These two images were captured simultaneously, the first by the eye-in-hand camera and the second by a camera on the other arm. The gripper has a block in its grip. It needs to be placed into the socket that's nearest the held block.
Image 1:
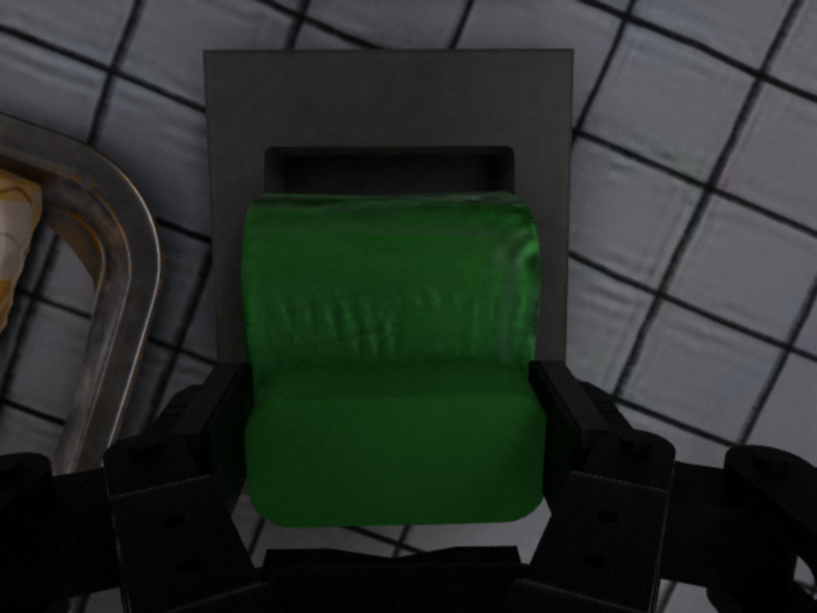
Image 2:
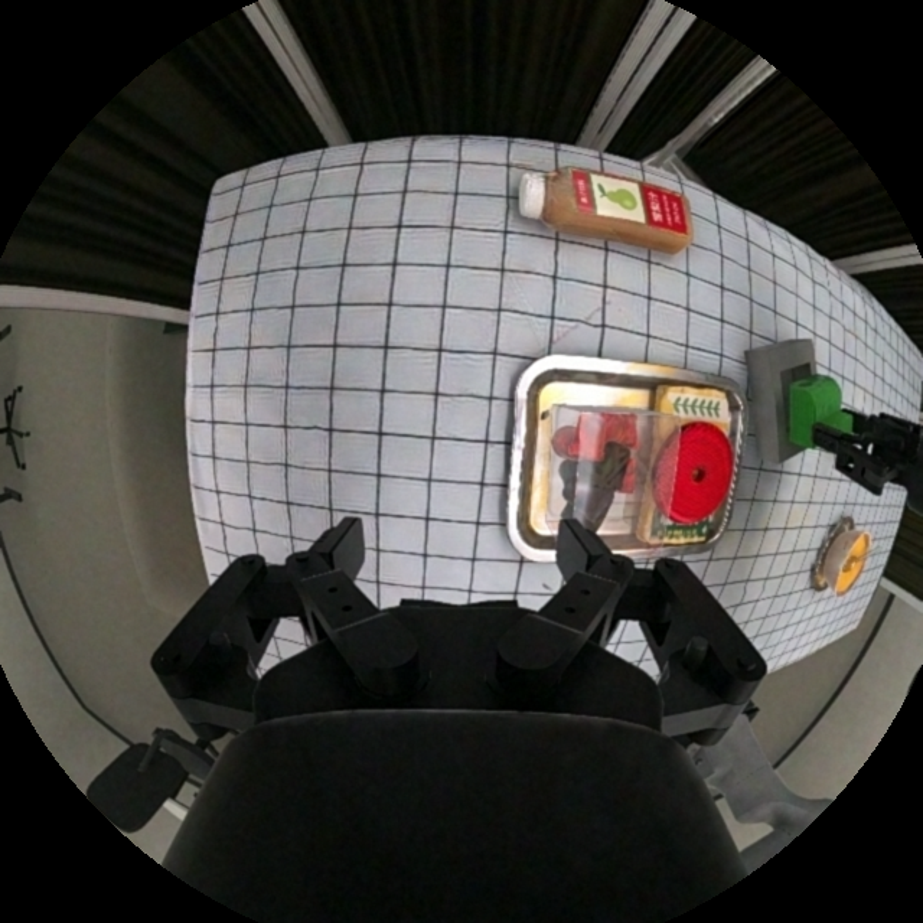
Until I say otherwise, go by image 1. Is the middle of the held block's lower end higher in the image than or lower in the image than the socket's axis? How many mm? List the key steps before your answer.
Leading end at [387, 311], socket at [390, 270]
Gap along the axis ≈ 6.5 mm
Pushed straight in, it lands at [387, 308]
Its miss has a component of 37.6 px down in the image
Scale that way ≈ 3.61 px/mm
Offset = 37.6 / 3.61 = 10.4 mm
Answer: 10.4 mm lower
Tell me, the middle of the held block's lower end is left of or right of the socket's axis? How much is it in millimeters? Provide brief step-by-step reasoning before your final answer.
Leading end at [387, 311], socket at [390, 270]
Gap along the axis ≈ 6.5 mm
Pushed straight in, it lands at [387, 308]
Its miss has a component of 2.7 px left
Scale that way ≈ 3.64 px/mm
Offset = 2.7 / 3.64 = 0.7 mm
Answer: 0.7 mm left
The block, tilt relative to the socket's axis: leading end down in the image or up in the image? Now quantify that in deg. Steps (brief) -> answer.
Leading end at [387, 311]
50 mm back along its center line: [388, 381]
If it were straight, that would be at [383, 350]
The difference has a component of 31.1 px down in the image
At about 4.99 px/mm, that's 31.1 / 4.99 = 6.2 mm
Its rear end leans asin(6.2 / 50) = 7° that way, so its leading end points up in the image
Answer: 7° up
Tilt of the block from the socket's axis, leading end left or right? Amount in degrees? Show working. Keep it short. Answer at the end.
Leading end at [387, 311]
50 mm back along its center line: [388, 381]
If it were straight, that would be at [383, 350]
The difference has a component of 4.8 px right
At about 5.1 px/mm, that's 4.8 / 5.1 = 0.9 mm
Its rear end leans asin(0.9 / 50) = 1° that way, so its leading end points left
Answer: 1° left
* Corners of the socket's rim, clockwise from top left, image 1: [262, 146], [515, 145], [511, 387], [270, 389]
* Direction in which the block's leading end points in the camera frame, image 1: [-0.03, -0.27, 0.96]
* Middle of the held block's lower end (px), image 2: [803, 406]
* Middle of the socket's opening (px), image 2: [799, 396]
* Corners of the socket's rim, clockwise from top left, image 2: [779, 371], [810, 361], [815, 418], [785, 433]
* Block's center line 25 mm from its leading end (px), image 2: [820, 412]
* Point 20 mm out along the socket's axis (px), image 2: [812, 398]
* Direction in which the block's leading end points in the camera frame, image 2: [-0.05, -0.33, 0.94]
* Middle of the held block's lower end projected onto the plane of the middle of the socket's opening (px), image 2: [799, 405]
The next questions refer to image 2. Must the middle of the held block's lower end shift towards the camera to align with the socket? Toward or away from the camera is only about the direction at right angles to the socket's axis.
Yes
